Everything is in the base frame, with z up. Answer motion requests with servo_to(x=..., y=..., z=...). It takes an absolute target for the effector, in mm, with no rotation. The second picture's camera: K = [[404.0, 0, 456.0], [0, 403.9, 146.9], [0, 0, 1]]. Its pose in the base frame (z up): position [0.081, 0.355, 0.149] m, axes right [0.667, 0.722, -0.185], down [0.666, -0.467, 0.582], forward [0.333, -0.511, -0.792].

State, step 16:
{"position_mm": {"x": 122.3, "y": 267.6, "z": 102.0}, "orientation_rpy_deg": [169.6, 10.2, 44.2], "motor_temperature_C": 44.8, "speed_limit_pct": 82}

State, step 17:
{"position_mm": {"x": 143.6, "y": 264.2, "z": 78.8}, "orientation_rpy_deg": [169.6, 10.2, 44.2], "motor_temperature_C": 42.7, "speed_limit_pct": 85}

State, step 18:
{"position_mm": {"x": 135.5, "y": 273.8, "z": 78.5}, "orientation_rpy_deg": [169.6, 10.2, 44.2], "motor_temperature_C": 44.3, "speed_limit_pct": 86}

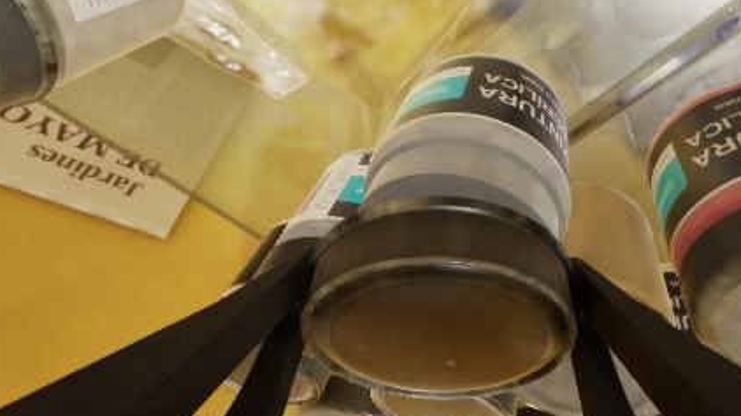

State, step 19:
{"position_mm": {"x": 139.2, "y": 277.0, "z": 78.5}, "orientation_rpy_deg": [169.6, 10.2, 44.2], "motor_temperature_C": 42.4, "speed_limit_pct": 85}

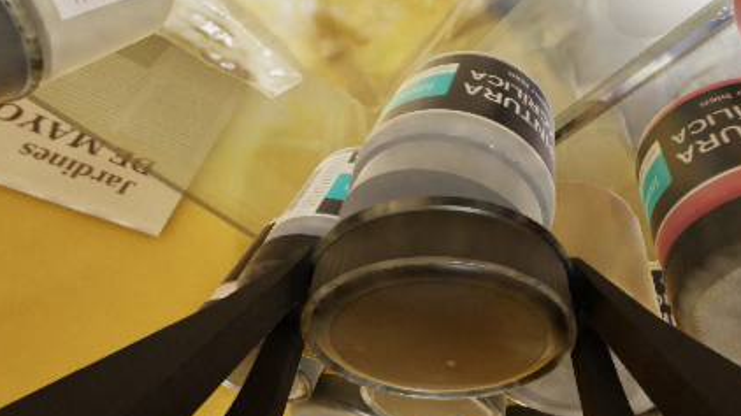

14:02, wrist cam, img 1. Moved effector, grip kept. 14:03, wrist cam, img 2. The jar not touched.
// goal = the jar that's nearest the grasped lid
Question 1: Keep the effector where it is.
servo_to(x=139.2, y=277.0, z=78.5)
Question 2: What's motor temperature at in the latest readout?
42.4 C
